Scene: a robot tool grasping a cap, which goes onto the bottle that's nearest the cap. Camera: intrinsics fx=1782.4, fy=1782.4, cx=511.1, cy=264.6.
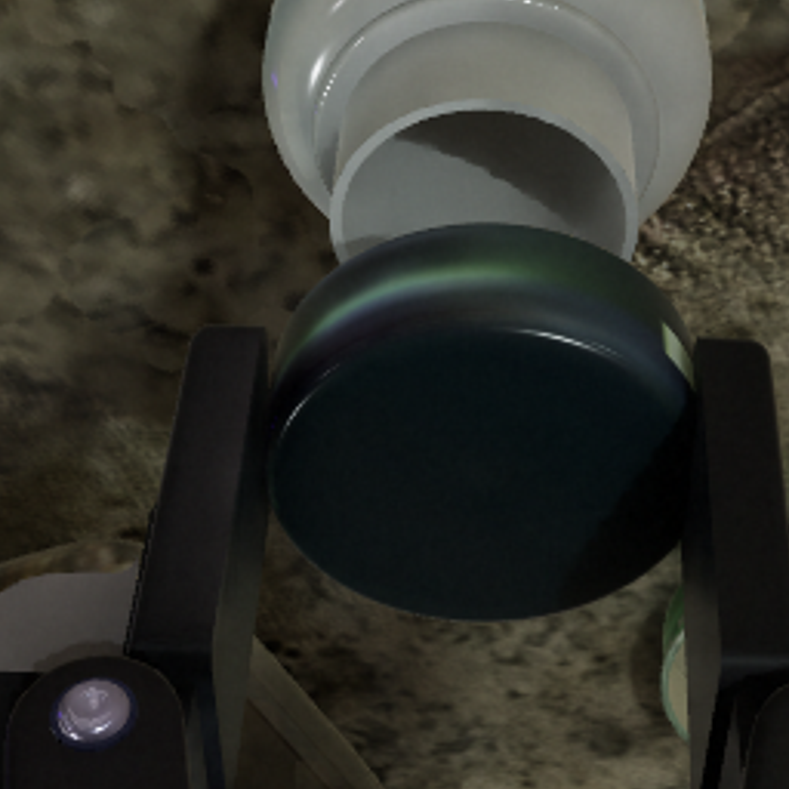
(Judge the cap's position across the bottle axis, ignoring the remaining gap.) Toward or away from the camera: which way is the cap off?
Away from the camera
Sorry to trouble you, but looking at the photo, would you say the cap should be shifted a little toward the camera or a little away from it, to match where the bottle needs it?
toward
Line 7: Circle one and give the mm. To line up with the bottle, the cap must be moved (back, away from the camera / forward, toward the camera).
Forward, toward the camera, 3.6 mm
